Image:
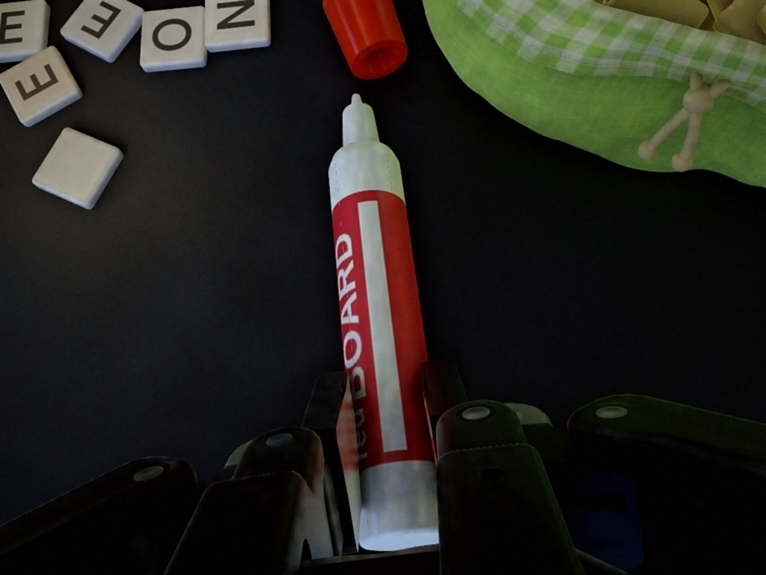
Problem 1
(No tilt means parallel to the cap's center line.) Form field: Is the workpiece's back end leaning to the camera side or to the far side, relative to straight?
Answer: The back end leans 13° to the camera side.
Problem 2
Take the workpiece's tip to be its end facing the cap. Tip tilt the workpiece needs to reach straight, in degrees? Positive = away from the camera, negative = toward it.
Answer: -13°
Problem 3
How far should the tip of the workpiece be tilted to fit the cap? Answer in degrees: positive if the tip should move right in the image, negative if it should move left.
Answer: -10°
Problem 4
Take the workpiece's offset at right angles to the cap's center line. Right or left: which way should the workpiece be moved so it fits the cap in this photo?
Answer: right
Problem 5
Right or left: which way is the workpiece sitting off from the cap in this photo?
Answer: left
